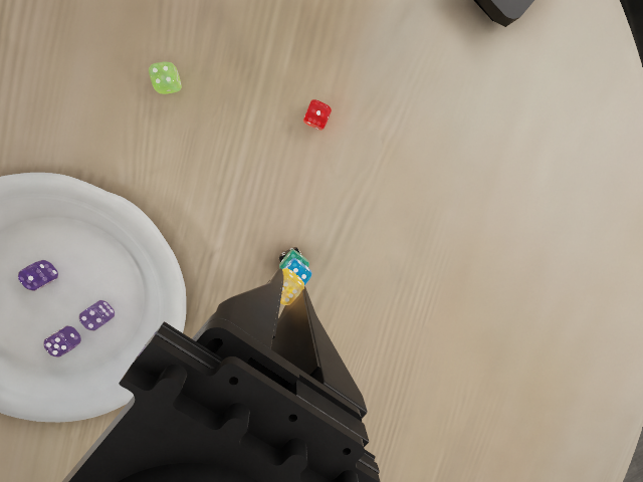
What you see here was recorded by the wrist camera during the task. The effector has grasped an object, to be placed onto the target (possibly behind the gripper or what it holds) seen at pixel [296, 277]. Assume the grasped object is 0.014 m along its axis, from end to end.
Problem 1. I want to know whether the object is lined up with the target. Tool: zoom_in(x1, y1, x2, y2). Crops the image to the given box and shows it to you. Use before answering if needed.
zoom_in(230, 210, 340, 320)
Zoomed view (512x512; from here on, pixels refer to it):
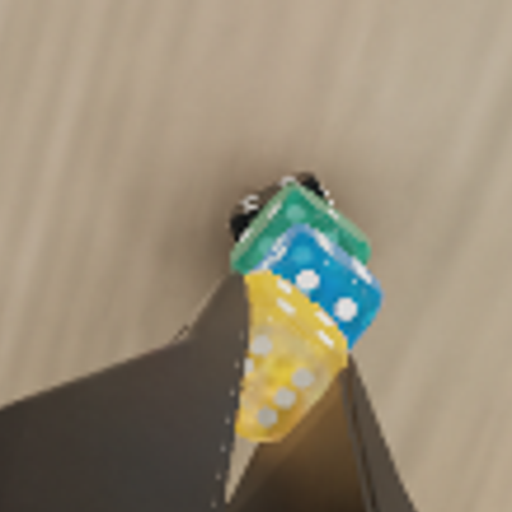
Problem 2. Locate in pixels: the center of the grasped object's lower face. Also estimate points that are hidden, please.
[264, 332]
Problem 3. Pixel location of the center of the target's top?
[311, 313]
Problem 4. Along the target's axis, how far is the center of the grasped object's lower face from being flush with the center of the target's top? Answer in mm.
Unclear from nearly end-on: about 0 to 19 mm. A side view would settle it.
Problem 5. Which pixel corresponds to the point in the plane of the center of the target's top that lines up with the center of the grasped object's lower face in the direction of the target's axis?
[262, 315]
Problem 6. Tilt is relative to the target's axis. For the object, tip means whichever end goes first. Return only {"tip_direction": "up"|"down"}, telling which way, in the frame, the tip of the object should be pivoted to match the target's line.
{"tip_direction": "down"}
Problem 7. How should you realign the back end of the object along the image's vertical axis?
Tilt it up
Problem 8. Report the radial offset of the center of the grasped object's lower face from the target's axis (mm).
5.9
